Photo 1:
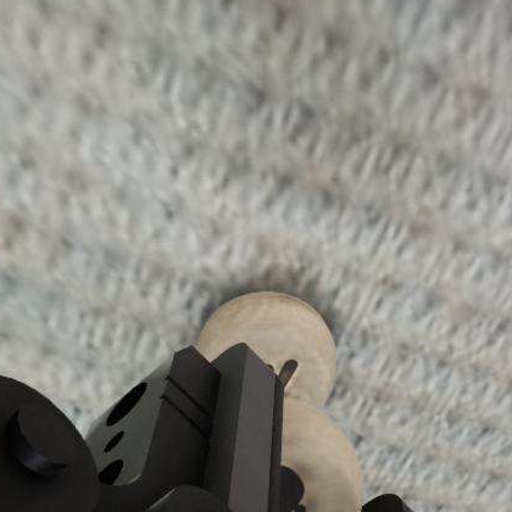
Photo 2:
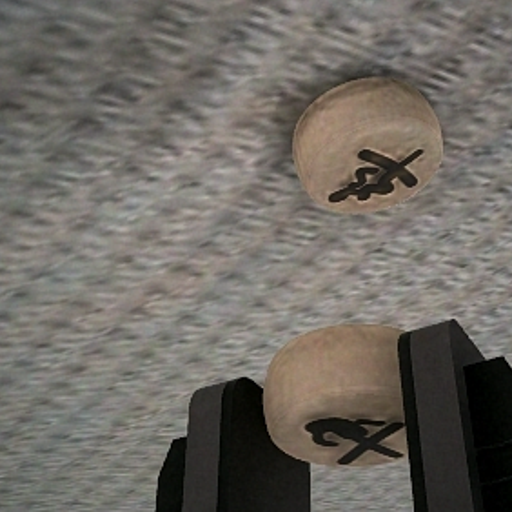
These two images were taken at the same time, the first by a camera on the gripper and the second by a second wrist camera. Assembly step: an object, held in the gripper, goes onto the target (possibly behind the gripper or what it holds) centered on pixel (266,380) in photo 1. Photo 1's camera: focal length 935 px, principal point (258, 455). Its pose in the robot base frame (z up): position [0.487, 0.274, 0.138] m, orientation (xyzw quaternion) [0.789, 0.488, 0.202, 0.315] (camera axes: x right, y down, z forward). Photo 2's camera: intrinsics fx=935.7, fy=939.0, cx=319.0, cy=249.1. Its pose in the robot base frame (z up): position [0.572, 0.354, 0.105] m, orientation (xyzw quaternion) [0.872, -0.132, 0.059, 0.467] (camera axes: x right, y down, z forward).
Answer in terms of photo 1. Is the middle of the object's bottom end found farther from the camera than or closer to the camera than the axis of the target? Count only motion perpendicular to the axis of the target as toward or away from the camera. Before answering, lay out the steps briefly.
Photo 1: leading end at (269, 467), target at (266, 380)
Photo 2: leading end at (353, 363), target at (375, 172)
Let g be the gap along the axis, d the offset away from photo 1's camera, and s the offset to the right in photo 1
s ≈ 0.1 mm
In photo 1 it looks 12.1 mm out along the axis: 0.63 g + 0.77 d = 12.1
In photo 2 it looks -11.6 mm across the axis (right is positive): 0.87 d + 0.49 s = -11.6
Solving: g = 35.6 mm, d = -13.4 mm
Answer: Closer

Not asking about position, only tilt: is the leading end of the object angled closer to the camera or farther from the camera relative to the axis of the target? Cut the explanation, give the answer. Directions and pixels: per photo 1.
Farther

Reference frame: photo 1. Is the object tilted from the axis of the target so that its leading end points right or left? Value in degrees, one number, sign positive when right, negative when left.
2
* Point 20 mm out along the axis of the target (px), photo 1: (268, 460)
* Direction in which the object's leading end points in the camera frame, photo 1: [0.03, -0.54, 0.84]
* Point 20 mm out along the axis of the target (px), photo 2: (409, 270)
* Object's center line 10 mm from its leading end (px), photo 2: (357, 430)
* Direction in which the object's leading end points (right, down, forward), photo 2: [-0.03, -0.81, 0.58]
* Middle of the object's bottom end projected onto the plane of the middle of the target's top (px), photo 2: (299, 172)
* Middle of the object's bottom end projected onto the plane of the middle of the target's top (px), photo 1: (265, 317)
